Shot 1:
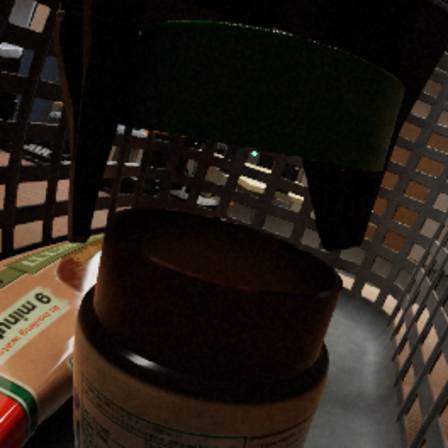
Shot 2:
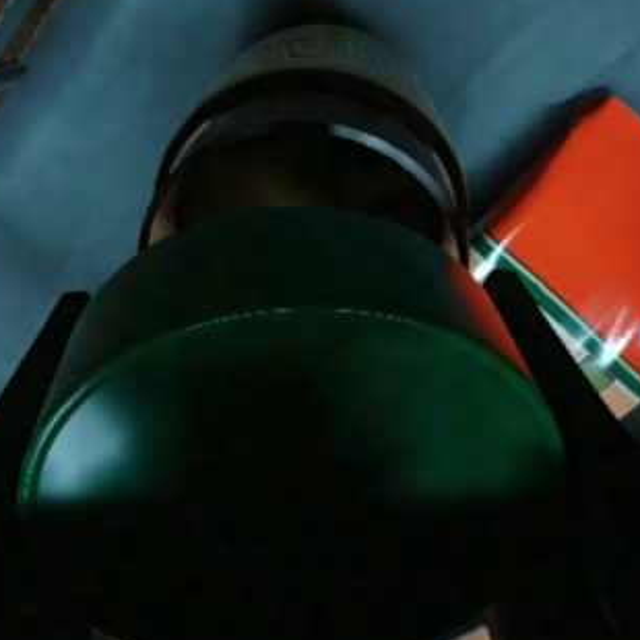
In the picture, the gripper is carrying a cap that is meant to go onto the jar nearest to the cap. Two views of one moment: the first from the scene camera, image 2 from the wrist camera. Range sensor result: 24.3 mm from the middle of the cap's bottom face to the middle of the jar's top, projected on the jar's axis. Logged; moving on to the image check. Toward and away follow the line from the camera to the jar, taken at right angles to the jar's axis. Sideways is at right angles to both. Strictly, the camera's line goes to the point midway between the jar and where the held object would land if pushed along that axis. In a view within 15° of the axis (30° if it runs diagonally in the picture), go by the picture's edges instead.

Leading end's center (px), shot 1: (250, 140)
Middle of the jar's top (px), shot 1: (227, 244)
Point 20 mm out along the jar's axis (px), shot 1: (255, 162)
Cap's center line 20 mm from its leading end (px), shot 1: (272, 60)
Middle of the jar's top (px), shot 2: (300, 281)
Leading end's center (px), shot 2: (290, 404)
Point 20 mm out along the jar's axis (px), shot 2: (290, 351)
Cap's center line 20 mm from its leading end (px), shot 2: (298, 523)
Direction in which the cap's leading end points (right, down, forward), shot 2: [-0.06, -0.47, 0.88]
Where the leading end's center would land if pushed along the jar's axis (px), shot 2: (302, 312)
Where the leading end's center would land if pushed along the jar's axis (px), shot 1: (218, 235)

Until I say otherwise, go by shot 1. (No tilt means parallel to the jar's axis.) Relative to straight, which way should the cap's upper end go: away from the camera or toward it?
Its upper end should go away from the camera.

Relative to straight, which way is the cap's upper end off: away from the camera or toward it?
Its upper end is off toward the camera.

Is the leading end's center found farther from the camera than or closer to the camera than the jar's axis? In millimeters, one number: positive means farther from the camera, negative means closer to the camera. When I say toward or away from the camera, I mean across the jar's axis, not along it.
+5.9

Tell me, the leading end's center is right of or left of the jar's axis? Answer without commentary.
Left

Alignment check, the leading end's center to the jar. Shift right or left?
Right

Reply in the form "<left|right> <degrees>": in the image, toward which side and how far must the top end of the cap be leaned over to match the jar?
right 7

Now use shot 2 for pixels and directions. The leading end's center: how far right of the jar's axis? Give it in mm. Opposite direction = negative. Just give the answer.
+1.0

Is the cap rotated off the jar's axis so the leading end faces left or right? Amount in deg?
Left, 8°

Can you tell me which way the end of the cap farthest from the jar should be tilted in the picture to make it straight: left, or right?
Left
